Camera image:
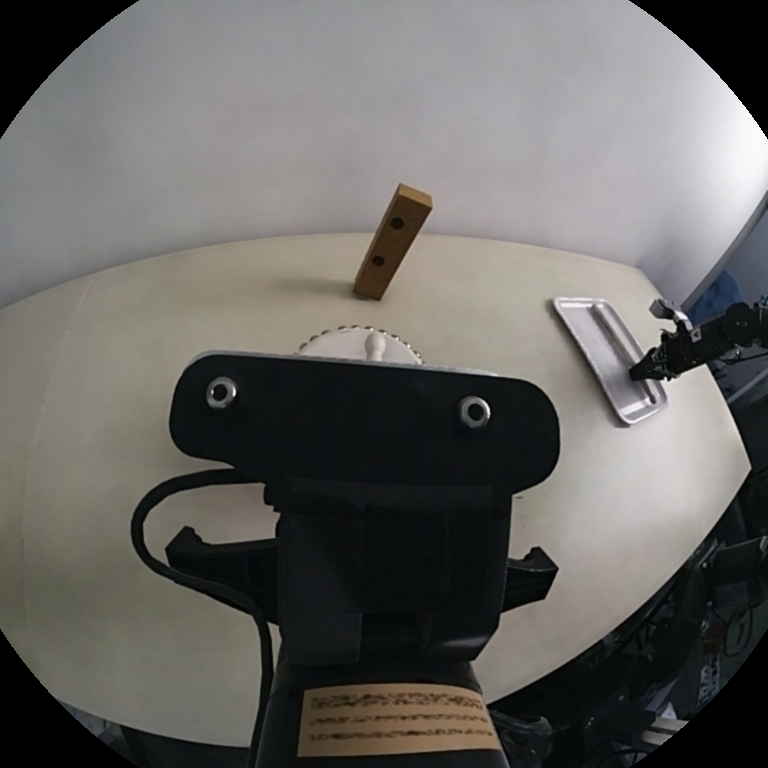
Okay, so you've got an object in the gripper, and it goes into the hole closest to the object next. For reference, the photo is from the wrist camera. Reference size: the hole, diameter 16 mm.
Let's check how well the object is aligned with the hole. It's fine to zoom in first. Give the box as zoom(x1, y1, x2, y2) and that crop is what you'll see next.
zoom(290, 140, 530, 380)
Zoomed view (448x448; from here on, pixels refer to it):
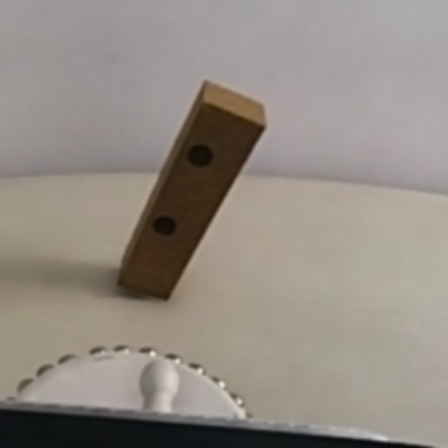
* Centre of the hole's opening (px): (200, 156)
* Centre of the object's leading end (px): (160, 361)
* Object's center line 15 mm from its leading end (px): (157, 395)
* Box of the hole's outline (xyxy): [187, 145, 212, 166]
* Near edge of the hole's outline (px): (201, 145)
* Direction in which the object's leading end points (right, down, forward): [0.06, -0.93, 0.35]
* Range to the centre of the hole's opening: 37.5 cm
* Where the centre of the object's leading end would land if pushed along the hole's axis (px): (184, 146)
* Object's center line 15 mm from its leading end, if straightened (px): (157, 391)
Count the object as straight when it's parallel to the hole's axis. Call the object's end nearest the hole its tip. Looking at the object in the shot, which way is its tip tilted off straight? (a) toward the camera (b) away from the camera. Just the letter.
a
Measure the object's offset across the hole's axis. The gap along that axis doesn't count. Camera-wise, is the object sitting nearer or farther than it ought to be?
nearer
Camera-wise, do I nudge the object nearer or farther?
farther
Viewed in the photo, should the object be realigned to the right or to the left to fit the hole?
Right
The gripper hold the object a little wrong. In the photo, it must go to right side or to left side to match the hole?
Right side
